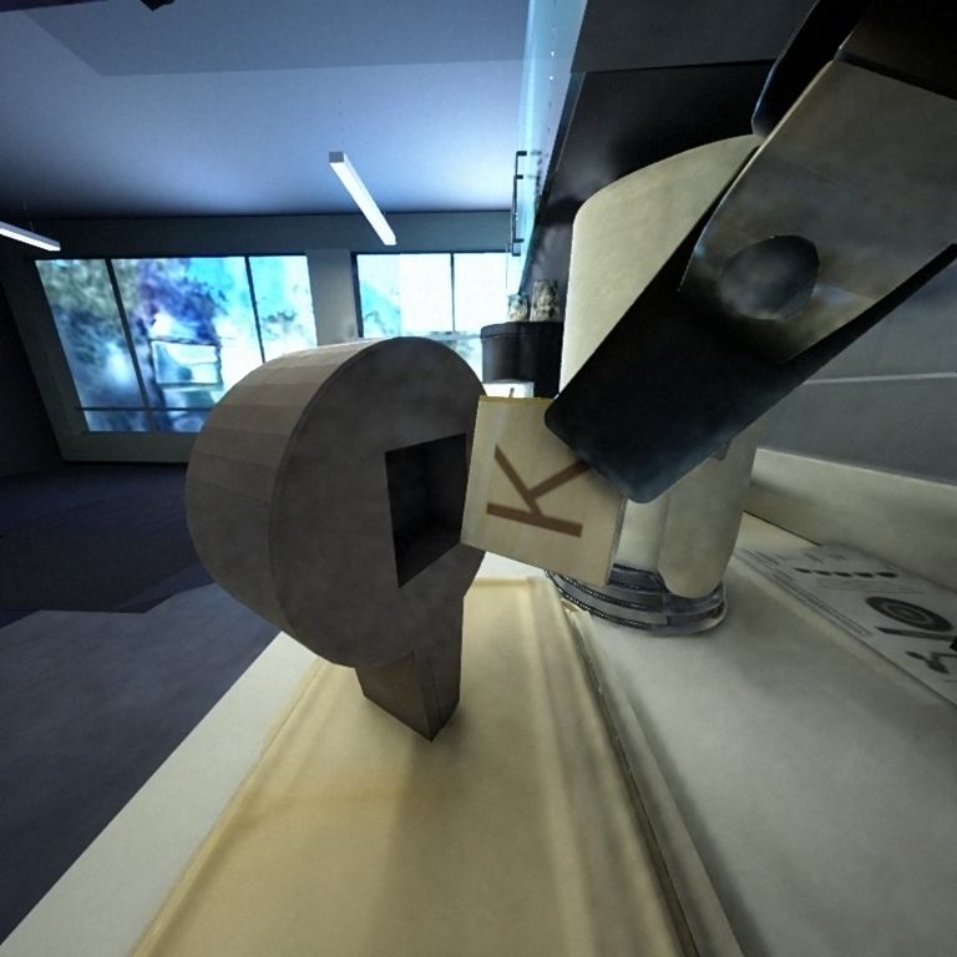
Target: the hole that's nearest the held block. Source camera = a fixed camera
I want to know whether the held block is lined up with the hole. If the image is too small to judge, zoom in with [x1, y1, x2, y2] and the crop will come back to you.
[300, 240, 740, 680]
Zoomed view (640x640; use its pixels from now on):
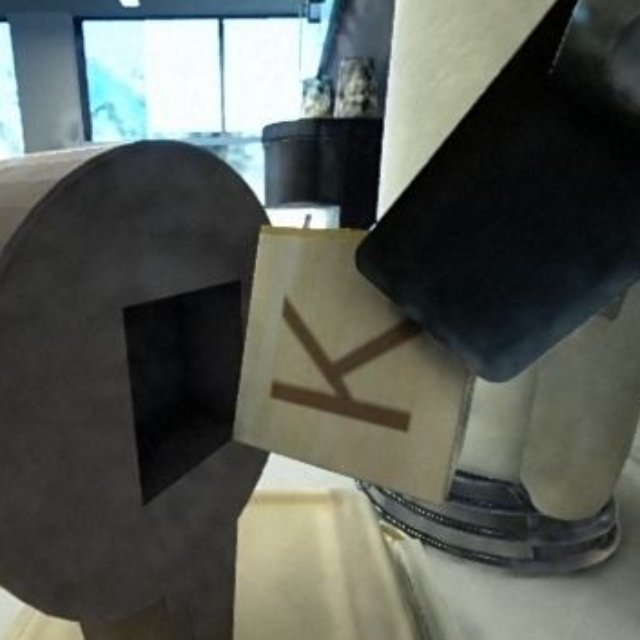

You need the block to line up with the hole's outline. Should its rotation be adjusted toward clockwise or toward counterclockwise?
It should be adjusted toward counterclockwise.

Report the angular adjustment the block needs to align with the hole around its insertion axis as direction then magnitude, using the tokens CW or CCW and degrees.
CCW 13

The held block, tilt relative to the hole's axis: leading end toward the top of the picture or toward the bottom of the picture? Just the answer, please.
Up

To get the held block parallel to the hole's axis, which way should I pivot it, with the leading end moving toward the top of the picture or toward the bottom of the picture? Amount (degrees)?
Down, 2°

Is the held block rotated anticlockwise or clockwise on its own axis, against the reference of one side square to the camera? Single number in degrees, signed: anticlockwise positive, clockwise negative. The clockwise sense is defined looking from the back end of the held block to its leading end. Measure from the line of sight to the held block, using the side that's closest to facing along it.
5

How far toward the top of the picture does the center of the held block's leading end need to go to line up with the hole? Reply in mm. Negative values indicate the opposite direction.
-10.9

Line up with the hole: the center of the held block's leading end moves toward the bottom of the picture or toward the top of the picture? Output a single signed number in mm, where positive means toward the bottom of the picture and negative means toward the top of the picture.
10.9

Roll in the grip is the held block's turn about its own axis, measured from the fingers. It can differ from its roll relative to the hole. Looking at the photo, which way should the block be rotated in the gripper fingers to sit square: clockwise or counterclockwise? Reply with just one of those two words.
counterclockwise

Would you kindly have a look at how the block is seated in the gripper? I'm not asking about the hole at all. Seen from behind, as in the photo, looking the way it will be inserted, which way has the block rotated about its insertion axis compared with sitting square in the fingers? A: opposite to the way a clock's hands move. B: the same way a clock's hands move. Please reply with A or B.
B

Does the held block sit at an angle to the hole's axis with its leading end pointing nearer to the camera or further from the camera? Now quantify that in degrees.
Nearer, 1°
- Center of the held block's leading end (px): (288, 334)
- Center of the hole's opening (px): (196, 381)
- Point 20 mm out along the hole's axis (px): (295, 403)
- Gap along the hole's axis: 16.0 mm
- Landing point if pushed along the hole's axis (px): (211, 324)
